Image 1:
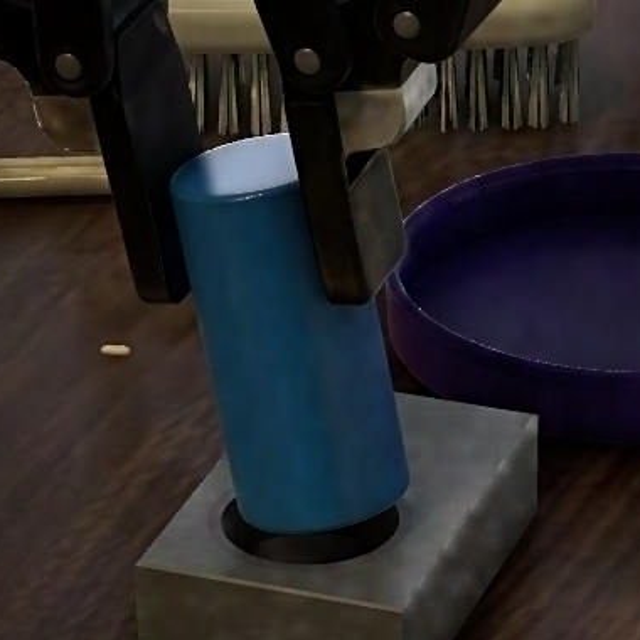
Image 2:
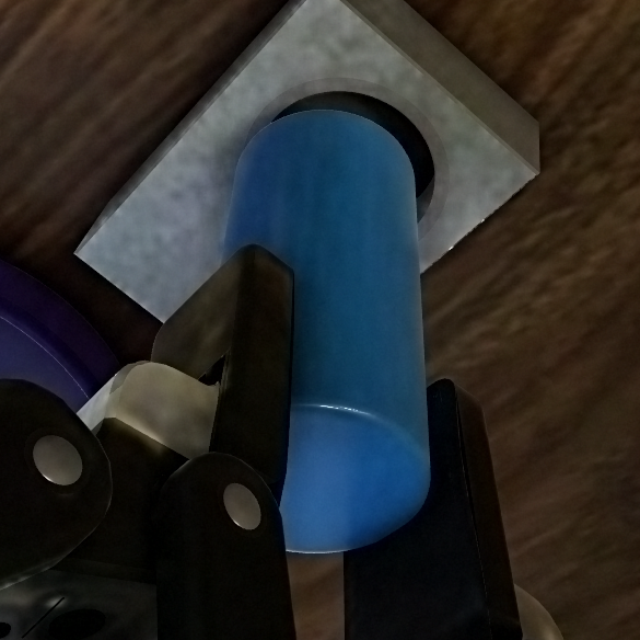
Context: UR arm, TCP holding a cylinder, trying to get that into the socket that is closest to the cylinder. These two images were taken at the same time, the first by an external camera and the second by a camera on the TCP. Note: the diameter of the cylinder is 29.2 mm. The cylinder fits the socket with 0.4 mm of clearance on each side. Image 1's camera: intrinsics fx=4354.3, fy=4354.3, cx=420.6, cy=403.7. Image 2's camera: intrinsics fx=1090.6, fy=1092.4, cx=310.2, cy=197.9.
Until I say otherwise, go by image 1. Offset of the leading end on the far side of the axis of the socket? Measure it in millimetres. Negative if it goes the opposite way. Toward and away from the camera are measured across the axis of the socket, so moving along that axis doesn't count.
+0.5

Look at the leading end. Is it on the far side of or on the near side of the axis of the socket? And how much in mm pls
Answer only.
0.5 mm to the far side

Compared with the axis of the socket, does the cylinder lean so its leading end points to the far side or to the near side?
Near side

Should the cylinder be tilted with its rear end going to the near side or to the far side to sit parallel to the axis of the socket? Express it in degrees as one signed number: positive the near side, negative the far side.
+6
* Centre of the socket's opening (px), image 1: [310, 519]
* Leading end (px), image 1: [325, 497]
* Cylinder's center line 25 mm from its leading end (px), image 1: [297, 361]
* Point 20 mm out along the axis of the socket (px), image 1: [307, 414]
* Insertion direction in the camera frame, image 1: [0.01, 0.88, 0.48]
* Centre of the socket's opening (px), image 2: [344, 174]
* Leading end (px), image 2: [324, 182]
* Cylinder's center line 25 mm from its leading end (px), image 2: [319, 286]
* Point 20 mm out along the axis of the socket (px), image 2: [325, 236]
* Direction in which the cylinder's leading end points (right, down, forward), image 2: [0.04, -0.61, 0.79]
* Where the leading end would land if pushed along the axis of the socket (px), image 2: [328, 171]
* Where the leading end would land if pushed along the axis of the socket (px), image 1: [325, 517]

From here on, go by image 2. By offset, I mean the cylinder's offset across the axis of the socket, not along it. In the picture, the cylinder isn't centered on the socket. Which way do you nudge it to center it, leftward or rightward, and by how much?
Rightward, 2.7 mm

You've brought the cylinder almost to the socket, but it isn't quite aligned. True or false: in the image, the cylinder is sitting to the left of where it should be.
True
